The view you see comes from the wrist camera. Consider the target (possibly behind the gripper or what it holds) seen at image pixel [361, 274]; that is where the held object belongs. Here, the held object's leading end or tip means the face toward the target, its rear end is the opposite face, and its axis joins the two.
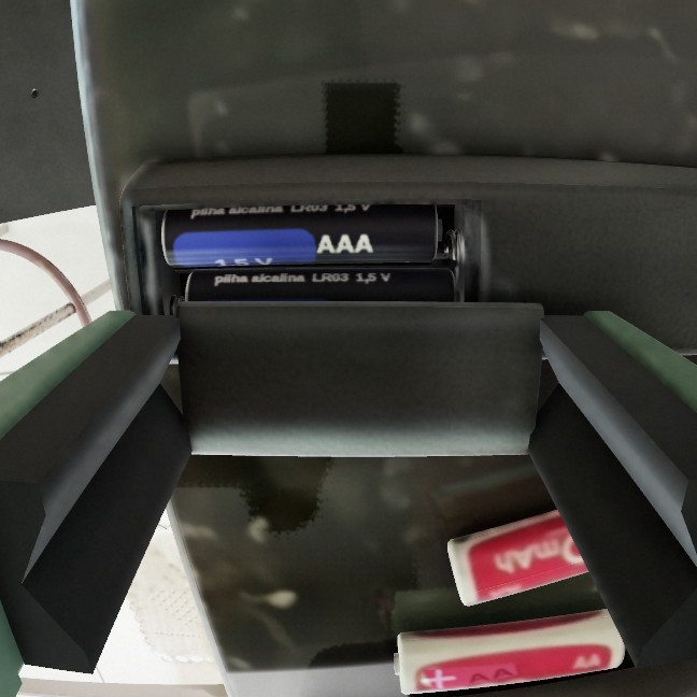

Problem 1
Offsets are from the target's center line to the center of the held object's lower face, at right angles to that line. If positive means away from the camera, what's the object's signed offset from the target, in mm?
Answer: +15 mm
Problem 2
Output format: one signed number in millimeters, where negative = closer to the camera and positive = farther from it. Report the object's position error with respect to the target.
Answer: 15
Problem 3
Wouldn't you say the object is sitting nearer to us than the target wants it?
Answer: No
